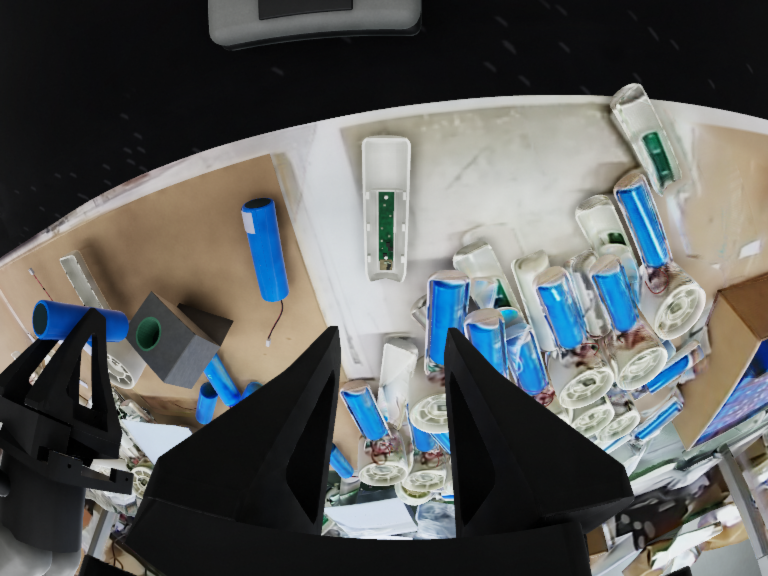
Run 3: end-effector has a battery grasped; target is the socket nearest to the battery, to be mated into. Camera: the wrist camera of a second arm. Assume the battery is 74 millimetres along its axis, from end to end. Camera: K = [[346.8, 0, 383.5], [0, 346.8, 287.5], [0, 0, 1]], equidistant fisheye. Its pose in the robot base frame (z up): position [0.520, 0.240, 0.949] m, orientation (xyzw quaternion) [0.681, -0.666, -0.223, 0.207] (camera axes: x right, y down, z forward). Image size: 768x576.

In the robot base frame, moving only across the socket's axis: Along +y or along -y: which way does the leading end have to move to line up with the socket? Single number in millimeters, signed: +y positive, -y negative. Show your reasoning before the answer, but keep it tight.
Move down in the image ≈ -4.0 mm, along [-0.54, 0.21, 0.82]
Move farther from the camera ≈ -6.9 mm, along [0.10, 0.98, -0.19]
y: -4.0 × 0.21 + -6.9 × 0.98 = -7.6 mm
Answer: -7.6
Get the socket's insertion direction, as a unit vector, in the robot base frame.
[-0.84, -0.02, -0.55]
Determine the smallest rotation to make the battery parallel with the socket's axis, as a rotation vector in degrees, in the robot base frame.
[0, 13, 0]
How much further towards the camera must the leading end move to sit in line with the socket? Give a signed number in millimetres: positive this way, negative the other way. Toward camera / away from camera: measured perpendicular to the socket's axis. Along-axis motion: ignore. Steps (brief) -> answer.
Leading end at [119, 326], socket at [148, 333]
Gap along the axis ≈ 26.7 mm
Pushed straight in, it lands at [140, 336]
Its miss has a component of 6.2 px farther from the camera
Scale that way ≈ 0.9 px/mm
Offset = 6.2 / 0.9 = 6.9 mm
Answer: 6.9
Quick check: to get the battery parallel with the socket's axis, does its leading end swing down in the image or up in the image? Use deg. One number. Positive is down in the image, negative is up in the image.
13
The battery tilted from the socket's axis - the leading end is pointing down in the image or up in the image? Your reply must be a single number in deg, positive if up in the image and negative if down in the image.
13
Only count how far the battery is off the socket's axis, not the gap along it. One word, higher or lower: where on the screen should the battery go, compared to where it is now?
higher
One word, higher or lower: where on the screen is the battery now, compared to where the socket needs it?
lower
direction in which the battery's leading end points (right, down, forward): [0.02, 0.14, 0.99]
